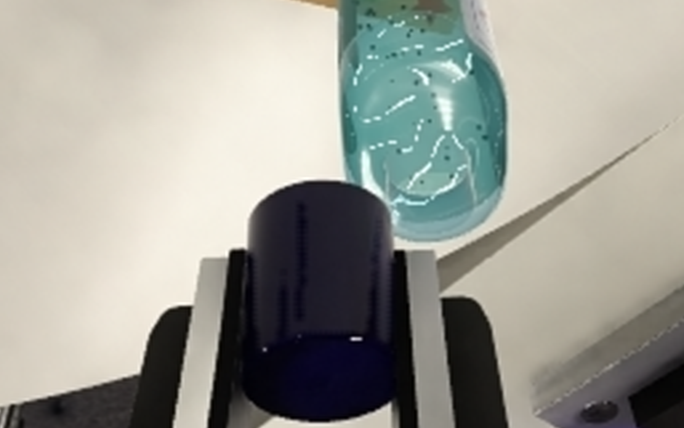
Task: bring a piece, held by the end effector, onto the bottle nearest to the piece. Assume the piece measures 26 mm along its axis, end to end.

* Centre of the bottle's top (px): [424, 163]
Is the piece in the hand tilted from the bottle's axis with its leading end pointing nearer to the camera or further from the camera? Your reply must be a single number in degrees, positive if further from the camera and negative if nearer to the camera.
-5
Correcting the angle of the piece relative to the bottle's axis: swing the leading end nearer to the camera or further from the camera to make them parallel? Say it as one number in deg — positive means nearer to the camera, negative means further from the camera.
-5
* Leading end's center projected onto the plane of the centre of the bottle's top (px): [320, 130]
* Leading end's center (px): [320, 225]
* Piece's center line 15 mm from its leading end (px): [322, 309]
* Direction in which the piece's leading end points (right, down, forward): [-0.06, -0.65, 0.76]
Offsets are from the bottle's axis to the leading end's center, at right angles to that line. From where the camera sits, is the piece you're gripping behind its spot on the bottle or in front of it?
In front
